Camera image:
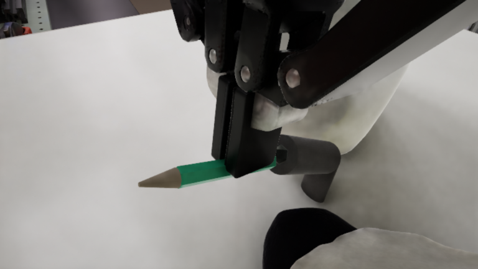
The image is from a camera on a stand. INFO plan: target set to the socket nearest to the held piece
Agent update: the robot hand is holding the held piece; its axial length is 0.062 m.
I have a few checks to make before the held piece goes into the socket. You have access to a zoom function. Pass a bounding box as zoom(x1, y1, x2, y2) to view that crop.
zoom(230, 120, 330, 220)
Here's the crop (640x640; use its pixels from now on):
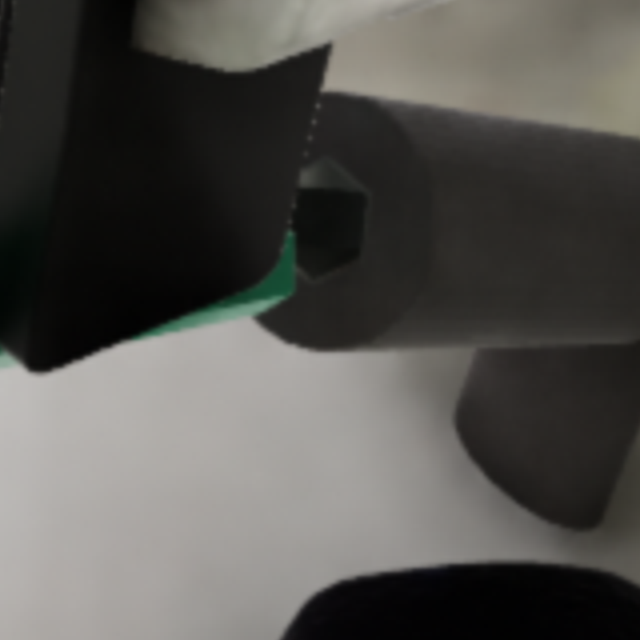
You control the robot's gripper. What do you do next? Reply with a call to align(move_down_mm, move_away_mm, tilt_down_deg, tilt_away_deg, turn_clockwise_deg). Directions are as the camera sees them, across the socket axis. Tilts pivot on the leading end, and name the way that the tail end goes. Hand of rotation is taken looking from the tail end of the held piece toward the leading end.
align(-2.9, 0.5, -9, -11, 0)
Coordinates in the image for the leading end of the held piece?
(261, 256)
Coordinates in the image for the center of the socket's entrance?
(319, 220)
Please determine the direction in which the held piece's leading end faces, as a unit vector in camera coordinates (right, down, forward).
[0.78, -0.08, 0.62]
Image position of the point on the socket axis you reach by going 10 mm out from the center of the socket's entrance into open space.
(242, 215)
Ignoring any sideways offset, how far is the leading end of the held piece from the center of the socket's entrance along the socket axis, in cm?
0.81 cm
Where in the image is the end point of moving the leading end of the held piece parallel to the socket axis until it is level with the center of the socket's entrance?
(323, 258)
